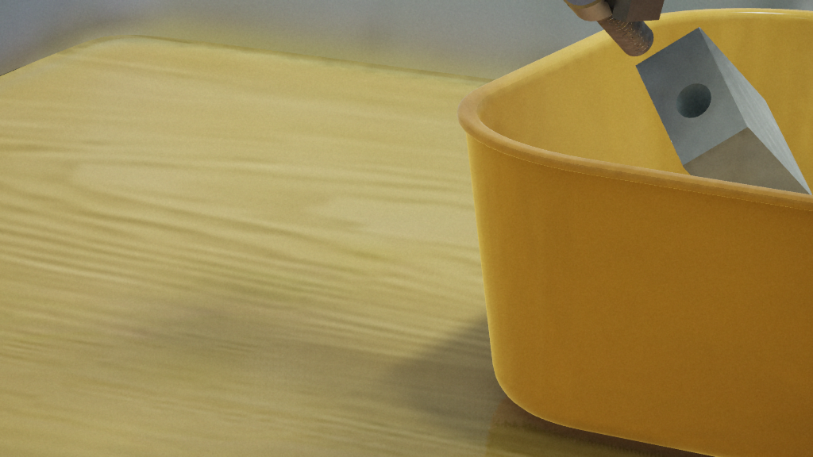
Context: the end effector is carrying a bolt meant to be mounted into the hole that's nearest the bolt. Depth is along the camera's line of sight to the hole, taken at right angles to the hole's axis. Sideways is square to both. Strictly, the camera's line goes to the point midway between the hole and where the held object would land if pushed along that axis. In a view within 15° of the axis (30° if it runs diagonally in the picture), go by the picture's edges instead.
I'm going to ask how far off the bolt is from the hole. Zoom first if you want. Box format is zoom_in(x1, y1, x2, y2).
zoom_in(560, 0, 720, 160)
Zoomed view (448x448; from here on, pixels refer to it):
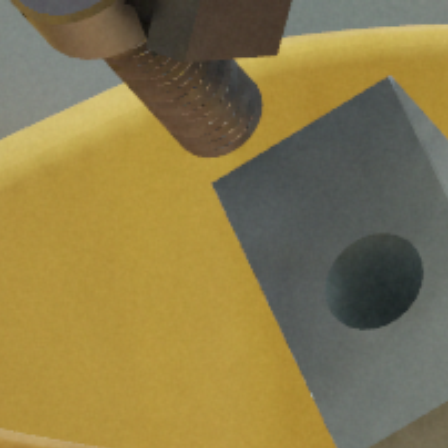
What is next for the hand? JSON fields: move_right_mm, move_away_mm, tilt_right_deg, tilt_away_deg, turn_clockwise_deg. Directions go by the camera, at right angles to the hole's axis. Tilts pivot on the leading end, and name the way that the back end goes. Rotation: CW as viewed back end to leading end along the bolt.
{"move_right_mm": 0.0, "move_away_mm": -9.2, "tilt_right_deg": -1, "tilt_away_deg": 1, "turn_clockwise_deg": 0}
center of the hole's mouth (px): (374, 281)
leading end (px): (220, 117)
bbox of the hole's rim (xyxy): [324, 233, 423, 329]
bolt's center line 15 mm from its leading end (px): (143, 31)
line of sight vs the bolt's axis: 35.0 deg
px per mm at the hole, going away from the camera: 10.8
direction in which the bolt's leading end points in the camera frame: [0.44, 0.38, 0.81]
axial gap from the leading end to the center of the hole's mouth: 17.0 mm
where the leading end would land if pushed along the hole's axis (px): (307, 209)
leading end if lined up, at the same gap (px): (287, 189)
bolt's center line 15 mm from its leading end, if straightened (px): (140, 31)
